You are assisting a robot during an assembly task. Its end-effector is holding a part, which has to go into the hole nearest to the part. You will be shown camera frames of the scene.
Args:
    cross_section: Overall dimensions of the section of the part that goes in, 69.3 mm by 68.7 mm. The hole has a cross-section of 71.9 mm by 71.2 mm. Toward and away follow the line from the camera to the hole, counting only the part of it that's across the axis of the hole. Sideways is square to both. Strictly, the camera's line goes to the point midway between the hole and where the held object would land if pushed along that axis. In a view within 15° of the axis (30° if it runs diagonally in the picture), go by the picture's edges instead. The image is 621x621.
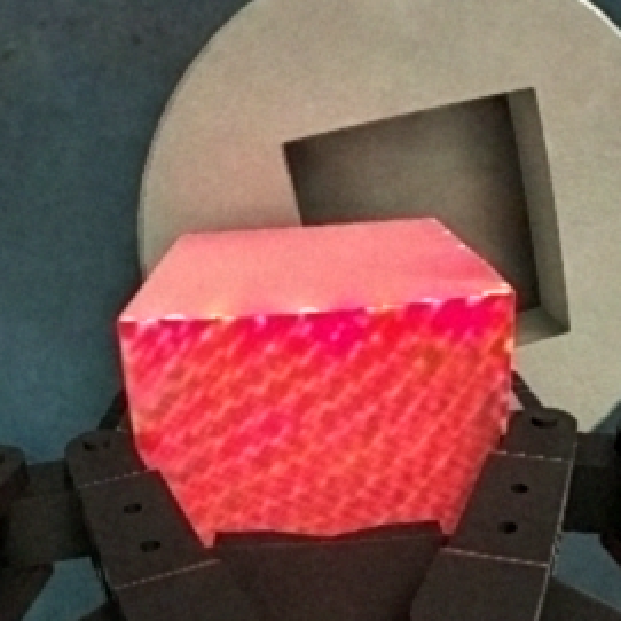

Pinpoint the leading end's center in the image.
[314, 348]
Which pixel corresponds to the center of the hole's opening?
[436, 243]
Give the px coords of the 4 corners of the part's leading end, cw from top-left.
[177, 234], [434, 218], [435, 448], [206, 463]
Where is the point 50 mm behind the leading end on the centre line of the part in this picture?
[318, 434]
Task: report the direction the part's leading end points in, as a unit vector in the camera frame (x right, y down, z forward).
[-0.01, -0.26, 0.97]
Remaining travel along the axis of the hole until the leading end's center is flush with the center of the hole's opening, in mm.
1.1 mm
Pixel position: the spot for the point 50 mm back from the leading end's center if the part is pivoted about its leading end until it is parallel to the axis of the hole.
[320, 432]
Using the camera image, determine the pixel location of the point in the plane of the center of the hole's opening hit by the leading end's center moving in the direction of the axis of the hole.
[314, 347]
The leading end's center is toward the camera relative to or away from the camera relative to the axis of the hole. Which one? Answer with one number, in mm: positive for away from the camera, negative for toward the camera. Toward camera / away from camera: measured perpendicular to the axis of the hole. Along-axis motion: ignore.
14.2
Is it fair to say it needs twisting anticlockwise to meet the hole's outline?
Yes
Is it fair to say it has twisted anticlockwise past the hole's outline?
No
